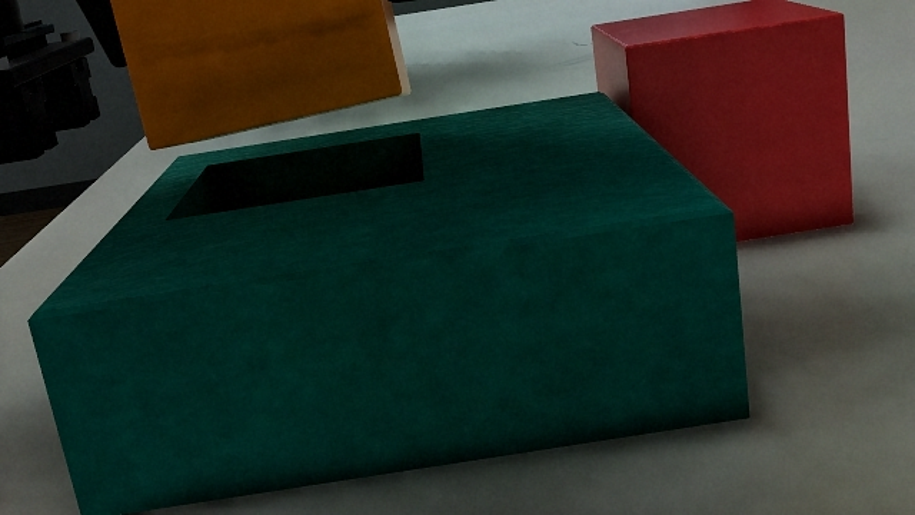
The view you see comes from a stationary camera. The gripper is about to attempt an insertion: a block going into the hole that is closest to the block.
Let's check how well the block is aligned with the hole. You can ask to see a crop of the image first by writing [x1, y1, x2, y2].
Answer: [70, 0, 510, 440]
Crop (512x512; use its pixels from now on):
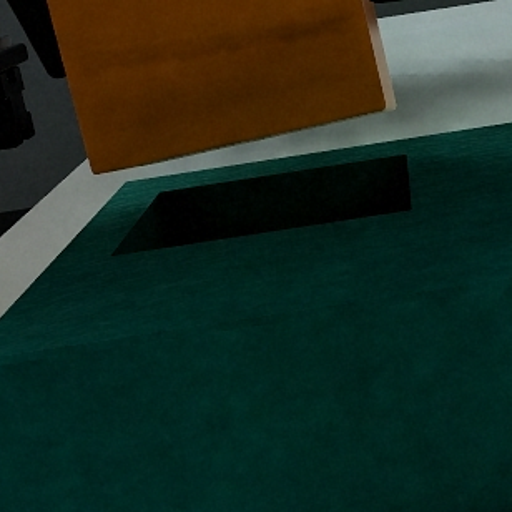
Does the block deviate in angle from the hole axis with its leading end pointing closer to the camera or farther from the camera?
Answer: Closer
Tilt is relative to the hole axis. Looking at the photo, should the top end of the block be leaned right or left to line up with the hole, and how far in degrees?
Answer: Right, 3°
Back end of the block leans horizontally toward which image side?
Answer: Left
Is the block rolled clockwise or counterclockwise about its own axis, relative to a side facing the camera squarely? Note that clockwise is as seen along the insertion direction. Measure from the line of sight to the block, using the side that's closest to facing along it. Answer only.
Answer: Clockwise
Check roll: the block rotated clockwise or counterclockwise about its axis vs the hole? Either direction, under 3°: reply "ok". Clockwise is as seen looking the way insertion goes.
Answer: ok
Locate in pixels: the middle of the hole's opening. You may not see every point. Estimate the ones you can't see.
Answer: [273, 200]
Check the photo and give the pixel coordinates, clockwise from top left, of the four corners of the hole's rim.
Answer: [159, 192], [407, 153], [411, 210], [109, 256]
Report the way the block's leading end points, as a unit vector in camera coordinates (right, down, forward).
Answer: [0.22, 0.97, 0.14]
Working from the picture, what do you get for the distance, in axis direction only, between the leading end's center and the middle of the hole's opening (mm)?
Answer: 9.3
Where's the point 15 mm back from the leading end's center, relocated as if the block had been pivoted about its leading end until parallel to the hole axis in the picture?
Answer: [240, 37]
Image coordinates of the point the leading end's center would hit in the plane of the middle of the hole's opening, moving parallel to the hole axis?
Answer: [271, 200]
